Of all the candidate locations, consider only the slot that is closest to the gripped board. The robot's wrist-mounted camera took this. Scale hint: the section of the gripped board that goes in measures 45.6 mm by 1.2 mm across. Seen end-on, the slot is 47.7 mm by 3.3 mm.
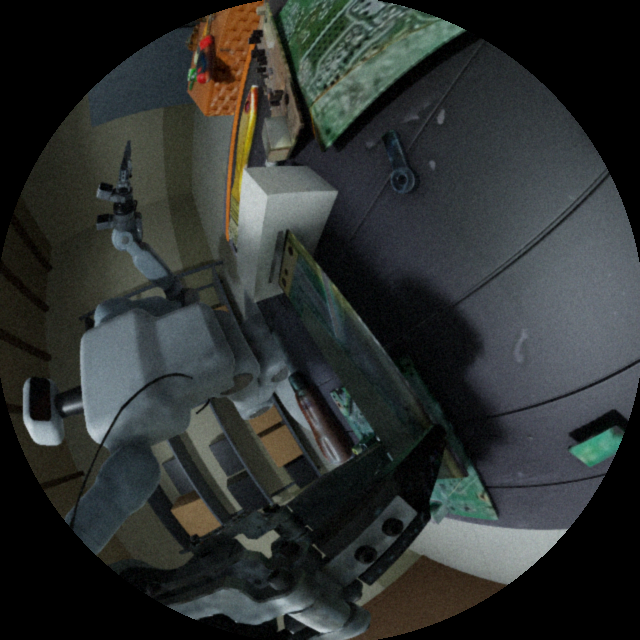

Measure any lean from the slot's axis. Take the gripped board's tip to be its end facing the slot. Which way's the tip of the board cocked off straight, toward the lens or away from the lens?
Away
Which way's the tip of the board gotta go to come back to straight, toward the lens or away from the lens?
Toward
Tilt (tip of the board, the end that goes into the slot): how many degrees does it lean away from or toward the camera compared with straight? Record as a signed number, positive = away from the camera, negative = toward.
7°
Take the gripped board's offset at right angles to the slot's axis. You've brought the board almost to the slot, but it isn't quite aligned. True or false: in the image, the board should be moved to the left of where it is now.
True
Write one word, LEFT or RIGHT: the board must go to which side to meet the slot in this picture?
LEFT
